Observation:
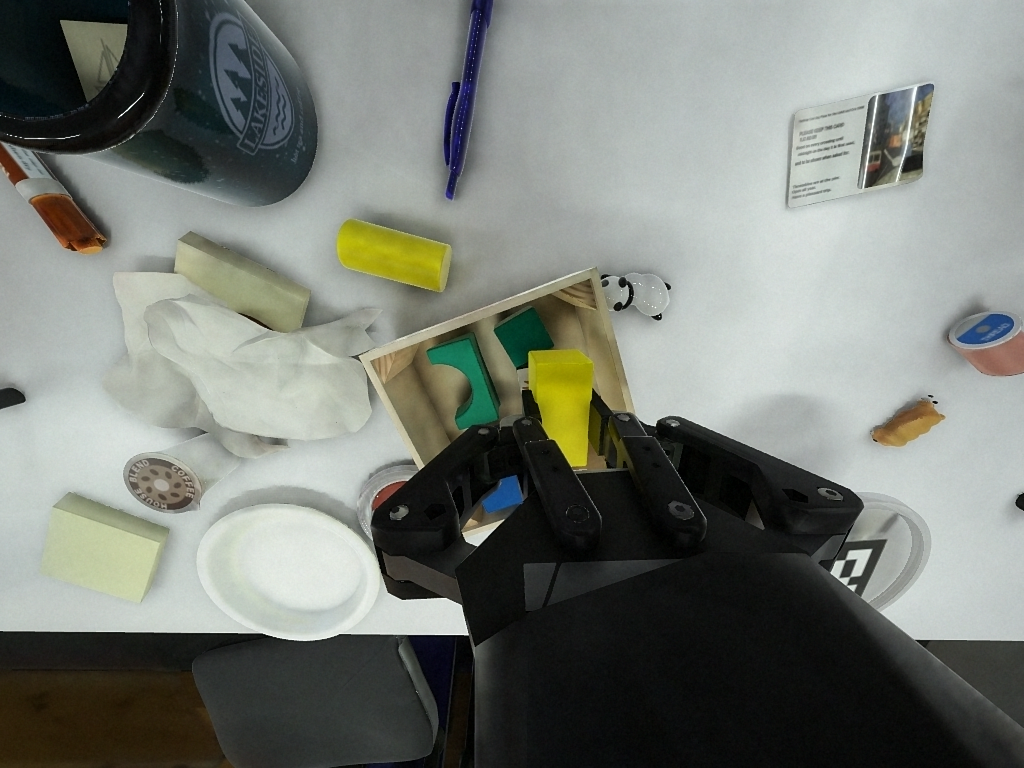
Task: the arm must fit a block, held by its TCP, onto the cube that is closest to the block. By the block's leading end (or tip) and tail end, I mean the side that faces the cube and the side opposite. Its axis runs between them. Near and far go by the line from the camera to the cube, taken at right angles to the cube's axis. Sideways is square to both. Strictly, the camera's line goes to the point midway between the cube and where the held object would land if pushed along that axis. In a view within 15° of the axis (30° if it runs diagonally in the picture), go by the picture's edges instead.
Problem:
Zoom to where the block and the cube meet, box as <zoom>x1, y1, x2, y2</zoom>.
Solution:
<zoom>460, 330, 600, 470</zoom>
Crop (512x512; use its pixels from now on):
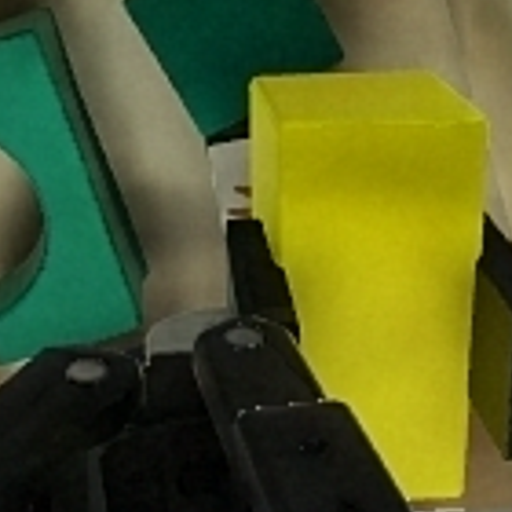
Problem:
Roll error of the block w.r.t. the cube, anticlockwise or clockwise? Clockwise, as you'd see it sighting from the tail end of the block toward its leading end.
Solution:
clockwise
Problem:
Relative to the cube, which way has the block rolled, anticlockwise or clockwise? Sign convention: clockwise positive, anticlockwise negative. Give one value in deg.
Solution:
+9
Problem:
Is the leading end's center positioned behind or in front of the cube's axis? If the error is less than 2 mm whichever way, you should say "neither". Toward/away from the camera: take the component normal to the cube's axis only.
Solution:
behind
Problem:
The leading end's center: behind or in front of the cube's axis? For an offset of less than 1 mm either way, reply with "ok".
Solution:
behind
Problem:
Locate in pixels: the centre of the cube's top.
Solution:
(304,208)
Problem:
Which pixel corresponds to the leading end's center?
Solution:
(338,248)
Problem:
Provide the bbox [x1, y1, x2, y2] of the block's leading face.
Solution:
[250, 69, 434, 408]
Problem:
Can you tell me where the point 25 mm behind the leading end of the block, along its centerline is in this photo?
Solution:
(366,313)
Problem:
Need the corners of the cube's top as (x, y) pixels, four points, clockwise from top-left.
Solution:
(204,144), (376,110), (399,270), (235,302)
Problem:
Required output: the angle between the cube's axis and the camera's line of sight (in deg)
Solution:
20°
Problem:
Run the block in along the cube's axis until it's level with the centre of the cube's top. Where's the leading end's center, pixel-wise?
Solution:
(322,215)
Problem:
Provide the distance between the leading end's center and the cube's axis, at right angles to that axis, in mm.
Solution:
3.7 mm
